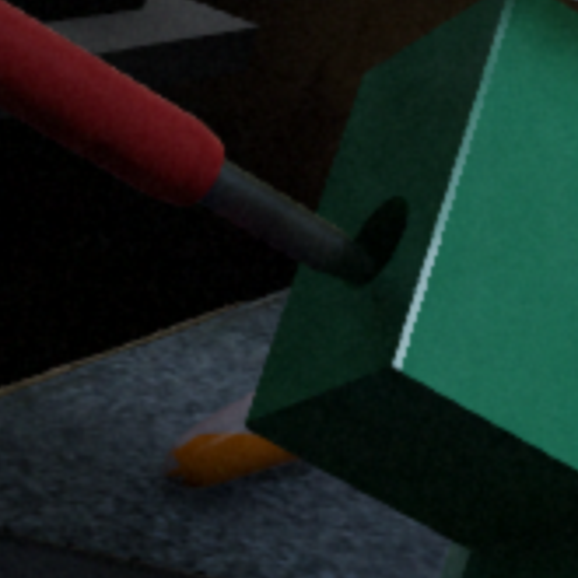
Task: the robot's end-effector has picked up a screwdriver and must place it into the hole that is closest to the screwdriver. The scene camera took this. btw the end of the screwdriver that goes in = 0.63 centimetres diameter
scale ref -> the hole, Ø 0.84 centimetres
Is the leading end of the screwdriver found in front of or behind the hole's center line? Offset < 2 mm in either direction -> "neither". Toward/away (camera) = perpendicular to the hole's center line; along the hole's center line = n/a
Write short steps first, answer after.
Leading end at (367, 273), hole at (375, 243)
Gap along the axis ≈ 1.1 mm
Pushed straight in, it lands at (379, 280)
Its miss has a component of 22.7 px toward the viewer
Scale that way ≈ 5.08 px/mm
Offset = 22.7 / 5.08 = 4.5 mm
=> in front
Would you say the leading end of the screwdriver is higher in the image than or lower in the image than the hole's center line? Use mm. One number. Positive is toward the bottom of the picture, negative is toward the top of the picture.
2.4
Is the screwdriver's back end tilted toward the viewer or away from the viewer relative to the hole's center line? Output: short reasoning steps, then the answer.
If it were straight, the screwdriver would be seen about 68° from end-on
It's seen about 58° from end-on
Its back end leans 68 - 58 = 10° toward the viewer, so its leading end points away from the viewer
=> toward
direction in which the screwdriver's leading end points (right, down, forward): [0.82, 0.46, 0.35]
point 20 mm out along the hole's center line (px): (160, 120)
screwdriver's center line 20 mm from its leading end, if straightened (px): (145, 148)
